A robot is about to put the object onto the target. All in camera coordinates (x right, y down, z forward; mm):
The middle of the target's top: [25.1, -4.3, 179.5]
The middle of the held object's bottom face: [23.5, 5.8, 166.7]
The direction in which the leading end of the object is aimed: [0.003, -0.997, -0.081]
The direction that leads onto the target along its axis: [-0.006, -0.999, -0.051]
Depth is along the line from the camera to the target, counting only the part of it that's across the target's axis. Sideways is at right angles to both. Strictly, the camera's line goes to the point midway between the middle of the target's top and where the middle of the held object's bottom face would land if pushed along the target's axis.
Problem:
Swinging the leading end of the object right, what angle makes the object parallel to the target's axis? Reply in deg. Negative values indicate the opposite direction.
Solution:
-1
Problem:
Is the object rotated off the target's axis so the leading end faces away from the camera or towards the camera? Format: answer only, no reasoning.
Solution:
towards
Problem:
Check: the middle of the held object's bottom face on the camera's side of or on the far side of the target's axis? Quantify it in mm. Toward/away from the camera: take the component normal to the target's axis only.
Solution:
camera's side, 13.4 mm
